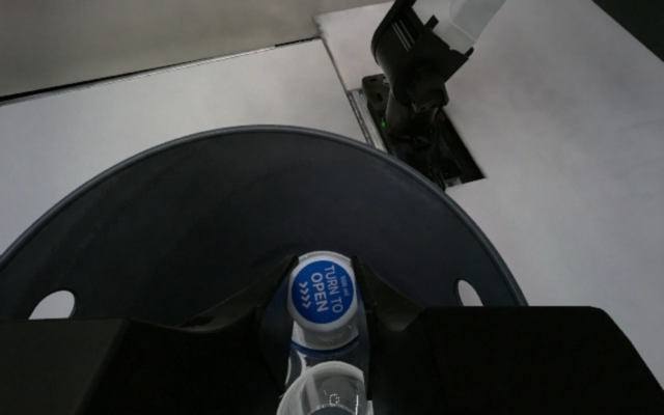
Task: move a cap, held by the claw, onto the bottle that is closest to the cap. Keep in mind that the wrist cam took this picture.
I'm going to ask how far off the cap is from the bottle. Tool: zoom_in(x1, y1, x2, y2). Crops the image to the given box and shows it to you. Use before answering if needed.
zoom_in(230, 190, 420, 380)
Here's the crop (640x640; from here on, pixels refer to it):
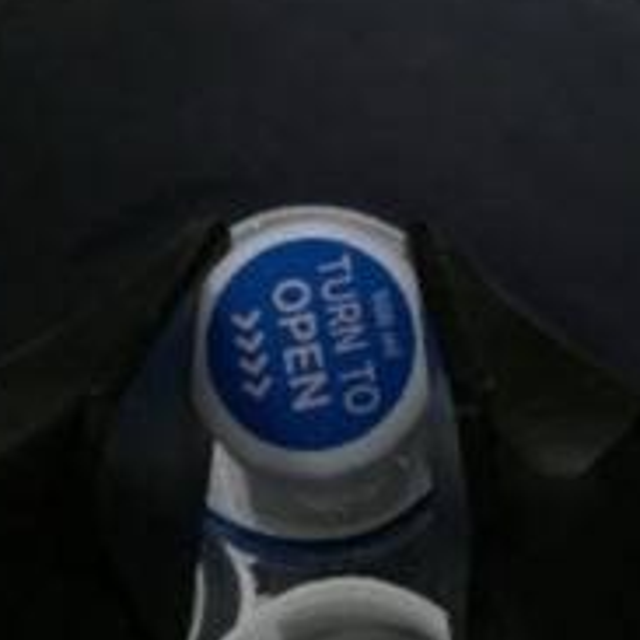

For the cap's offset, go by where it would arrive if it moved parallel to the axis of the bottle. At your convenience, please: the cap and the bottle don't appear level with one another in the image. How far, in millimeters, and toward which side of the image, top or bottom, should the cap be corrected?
Toward the top, 9.2 mm

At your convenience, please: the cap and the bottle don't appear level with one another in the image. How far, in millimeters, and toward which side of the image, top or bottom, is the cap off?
Toward the bottom, 9.2 mm
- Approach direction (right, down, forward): [0.02, 0.44, 0.90]
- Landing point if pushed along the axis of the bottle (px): [319, 369]
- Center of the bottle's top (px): [295, 300]
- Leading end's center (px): [318, 366]
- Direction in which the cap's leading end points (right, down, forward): [0.04, 0.46, 0.89]
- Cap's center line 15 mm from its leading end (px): [311, 342]
